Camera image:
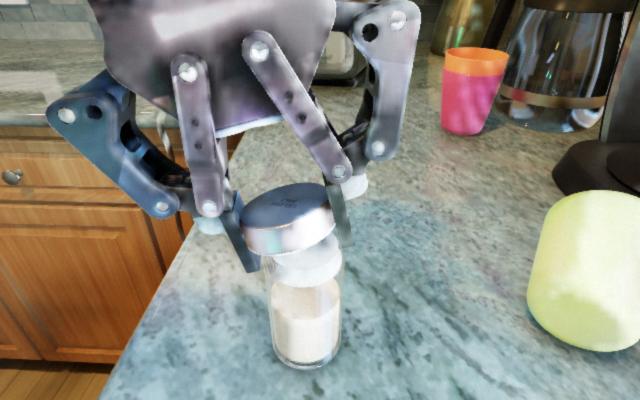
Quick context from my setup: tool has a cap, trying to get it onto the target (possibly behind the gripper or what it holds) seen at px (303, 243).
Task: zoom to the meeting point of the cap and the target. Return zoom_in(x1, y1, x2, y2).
zoom_in(190, 160, 350, 320)
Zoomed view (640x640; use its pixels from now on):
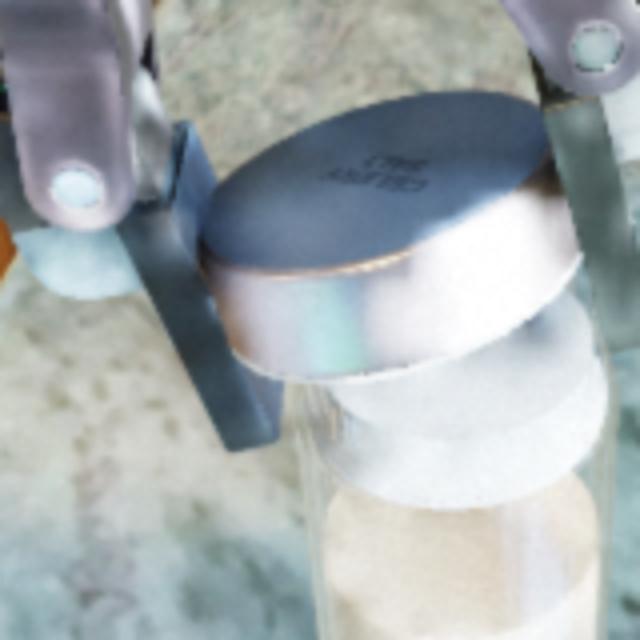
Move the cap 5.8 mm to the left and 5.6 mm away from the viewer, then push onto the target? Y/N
No. That move goes the wrong way. Tilt the cap's rear end 12.7 deg to the right and 8.5 deg toward the viewer, pivoting on its lower end. Move the cap 5.8 mm to the right and 5.6 mm away from the viewer. Then slide it straight on.
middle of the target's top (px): (454, 332)
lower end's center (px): (406, 274)
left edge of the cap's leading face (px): (226, 319)
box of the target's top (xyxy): [301, 241, 607, 441]
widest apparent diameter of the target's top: 306 px
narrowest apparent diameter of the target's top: 198 px
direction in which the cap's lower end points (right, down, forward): [0.23, 0.87, 0.43]
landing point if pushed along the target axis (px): (411, 363)
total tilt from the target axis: 15.3 deg
